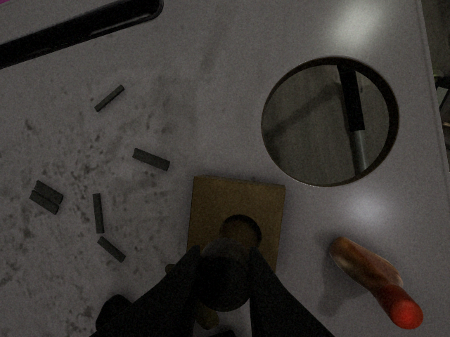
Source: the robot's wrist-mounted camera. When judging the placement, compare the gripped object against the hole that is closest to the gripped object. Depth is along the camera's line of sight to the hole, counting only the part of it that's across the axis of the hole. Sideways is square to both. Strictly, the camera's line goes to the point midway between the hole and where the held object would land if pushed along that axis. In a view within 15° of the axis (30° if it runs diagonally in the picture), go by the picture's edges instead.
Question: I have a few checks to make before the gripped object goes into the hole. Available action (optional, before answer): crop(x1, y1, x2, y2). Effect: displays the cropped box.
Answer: crop(170, 190, 290, 310)
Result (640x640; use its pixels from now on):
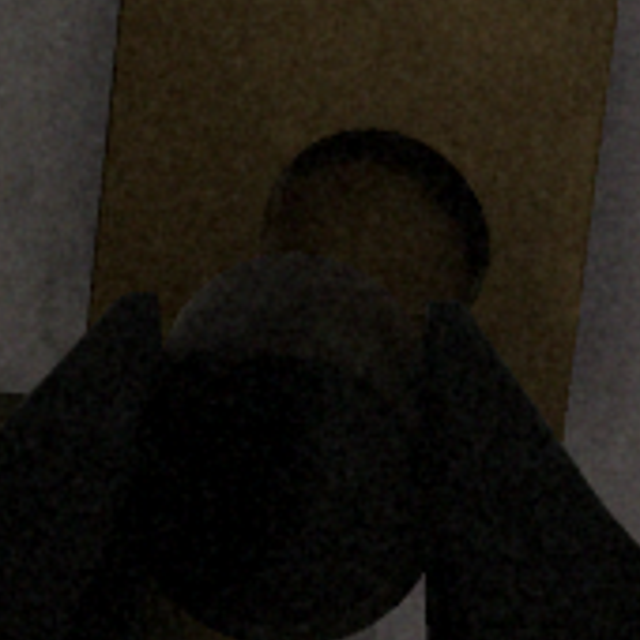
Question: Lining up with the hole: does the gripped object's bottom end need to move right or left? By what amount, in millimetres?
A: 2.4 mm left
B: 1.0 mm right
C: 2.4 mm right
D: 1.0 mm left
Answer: B
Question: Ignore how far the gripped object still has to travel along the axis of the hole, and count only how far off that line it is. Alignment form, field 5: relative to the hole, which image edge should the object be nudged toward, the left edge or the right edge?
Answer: Right edge
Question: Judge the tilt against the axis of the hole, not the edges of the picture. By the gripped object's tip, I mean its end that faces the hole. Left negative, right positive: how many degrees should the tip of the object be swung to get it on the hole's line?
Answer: 9°
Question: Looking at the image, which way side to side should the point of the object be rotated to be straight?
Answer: Right
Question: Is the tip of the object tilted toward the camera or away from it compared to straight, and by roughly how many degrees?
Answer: Away from the camera, 5°
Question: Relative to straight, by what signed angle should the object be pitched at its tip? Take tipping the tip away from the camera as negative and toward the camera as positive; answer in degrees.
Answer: +5°
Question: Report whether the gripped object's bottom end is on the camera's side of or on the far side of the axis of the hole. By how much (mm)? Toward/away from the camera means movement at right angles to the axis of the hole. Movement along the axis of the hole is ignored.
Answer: 3.3 mm to the far side
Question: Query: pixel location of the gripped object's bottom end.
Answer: [294, 383]
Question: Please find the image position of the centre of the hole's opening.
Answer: [372, 242]
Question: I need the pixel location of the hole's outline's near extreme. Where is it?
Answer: [421, 141]
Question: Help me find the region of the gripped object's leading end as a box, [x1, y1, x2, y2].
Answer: [160, 251, 428, 514]
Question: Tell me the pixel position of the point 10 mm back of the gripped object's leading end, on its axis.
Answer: [289, 435]
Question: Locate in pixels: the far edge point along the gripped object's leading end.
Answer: [238, 503]
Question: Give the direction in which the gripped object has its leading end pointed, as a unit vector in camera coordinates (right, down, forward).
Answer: [0.04, -0.02, 1.00]
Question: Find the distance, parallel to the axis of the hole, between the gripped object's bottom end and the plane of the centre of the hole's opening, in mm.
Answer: 32.4 mm
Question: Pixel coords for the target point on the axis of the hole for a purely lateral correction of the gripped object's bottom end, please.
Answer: [319, 357]
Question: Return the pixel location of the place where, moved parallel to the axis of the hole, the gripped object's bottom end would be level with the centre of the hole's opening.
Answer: [353, 263]
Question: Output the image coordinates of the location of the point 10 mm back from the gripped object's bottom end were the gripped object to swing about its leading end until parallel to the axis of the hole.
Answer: [268, 435]
